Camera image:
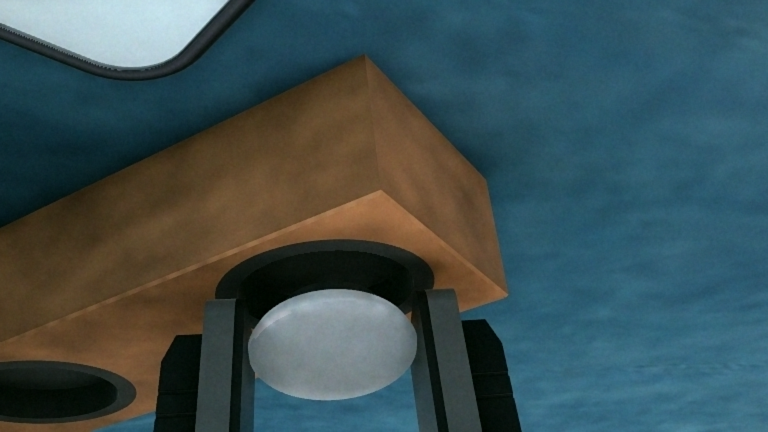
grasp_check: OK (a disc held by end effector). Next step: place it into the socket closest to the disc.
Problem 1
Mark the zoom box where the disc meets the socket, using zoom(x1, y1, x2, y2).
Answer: zoom(120, 112, 440, 432)
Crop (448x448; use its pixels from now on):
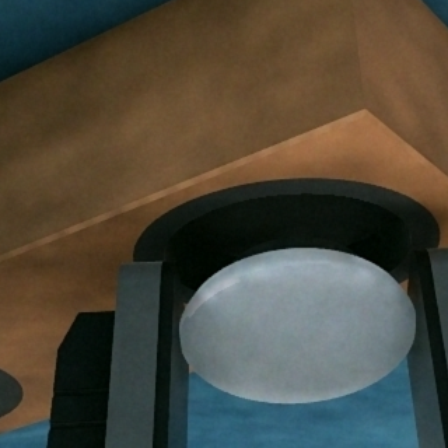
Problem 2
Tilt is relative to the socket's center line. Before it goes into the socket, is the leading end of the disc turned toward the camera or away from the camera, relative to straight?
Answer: away
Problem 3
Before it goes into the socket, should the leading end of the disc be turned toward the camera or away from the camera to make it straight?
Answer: toward
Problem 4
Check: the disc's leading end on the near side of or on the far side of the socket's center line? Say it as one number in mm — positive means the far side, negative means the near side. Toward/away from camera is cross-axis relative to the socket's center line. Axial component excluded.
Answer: -1.6
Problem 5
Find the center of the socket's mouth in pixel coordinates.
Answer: [288, 253]
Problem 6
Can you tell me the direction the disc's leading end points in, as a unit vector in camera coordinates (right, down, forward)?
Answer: [-0.09, -0.72, 0.69]
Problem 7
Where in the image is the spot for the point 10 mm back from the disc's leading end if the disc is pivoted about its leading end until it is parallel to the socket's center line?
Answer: [301, 357]
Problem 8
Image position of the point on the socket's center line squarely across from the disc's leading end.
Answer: [291, 290]
